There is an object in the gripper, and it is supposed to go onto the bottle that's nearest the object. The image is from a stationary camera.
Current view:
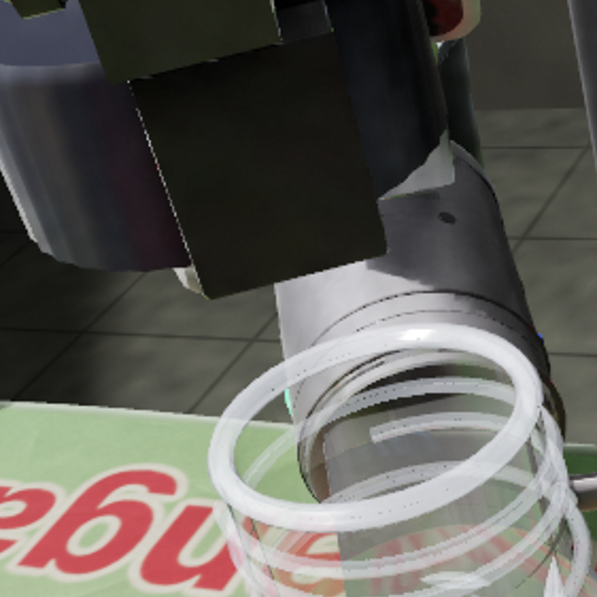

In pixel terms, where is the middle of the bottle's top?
[371, 409]
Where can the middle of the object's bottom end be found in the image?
[237, 160]
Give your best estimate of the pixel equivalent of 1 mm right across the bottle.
10.3
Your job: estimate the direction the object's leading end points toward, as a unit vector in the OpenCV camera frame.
[0.20, 0.78, 0.59]
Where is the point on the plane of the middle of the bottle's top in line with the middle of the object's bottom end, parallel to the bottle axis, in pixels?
[305, 373]
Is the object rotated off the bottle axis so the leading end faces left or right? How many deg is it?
1° right
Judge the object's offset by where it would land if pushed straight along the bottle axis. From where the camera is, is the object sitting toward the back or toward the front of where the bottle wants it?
back
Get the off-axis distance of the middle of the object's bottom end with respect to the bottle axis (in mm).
11.6
